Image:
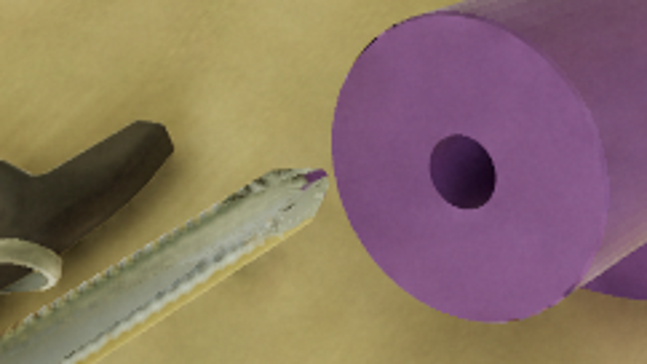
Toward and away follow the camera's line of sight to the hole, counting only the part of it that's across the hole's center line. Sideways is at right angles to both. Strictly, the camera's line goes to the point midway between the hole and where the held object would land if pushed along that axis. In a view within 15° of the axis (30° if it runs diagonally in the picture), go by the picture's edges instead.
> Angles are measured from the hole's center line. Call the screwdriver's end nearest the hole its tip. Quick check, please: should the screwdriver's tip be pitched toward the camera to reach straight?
No
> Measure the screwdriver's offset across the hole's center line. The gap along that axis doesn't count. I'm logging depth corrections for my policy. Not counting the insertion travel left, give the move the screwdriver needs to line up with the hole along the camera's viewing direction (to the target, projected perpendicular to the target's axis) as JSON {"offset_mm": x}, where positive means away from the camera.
{"offset_mm": -0.8}
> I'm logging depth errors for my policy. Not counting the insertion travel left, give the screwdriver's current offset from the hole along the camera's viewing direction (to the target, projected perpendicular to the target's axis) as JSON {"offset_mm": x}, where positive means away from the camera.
{"offset_mm": 0.8}
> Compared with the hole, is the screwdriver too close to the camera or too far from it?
Too far
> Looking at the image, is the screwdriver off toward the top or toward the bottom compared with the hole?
It's off toward the top of the image.
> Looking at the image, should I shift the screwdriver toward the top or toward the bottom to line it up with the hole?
Shift it toward the bottom of the image.
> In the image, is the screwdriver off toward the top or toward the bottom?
Top
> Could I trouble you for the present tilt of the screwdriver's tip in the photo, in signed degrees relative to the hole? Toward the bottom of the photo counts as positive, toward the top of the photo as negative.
-7°
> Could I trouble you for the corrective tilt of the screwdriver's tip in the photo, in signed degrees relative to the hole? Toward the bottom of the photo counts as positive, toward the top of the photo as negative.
+7°
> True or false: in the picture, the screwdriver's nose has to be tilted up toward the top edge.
False
